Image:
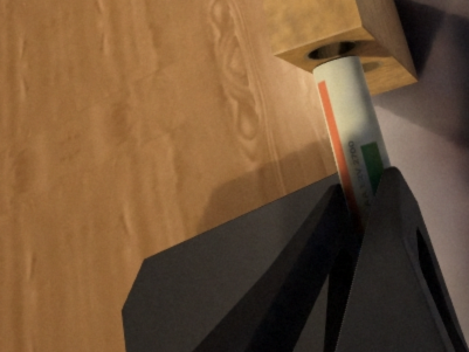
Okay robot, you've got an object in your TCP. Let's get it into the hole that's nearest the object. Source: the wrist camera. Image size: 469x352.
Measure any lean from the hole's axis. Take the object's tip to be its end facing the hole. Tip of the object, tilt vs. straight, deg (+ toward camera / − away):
3°

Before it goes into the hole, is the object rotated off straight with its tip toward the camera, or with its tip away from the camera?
It's rotated with its tip toward the camera.

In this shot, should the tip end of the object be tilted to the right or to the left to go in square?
It should be tilted to the right.

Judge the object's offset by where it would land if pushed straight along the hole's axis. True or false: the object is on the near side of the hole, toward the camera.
True

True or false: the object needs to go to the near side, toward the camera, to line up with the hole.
False

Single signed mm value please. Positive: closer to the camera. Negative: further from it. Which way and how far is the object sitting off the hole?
3.7
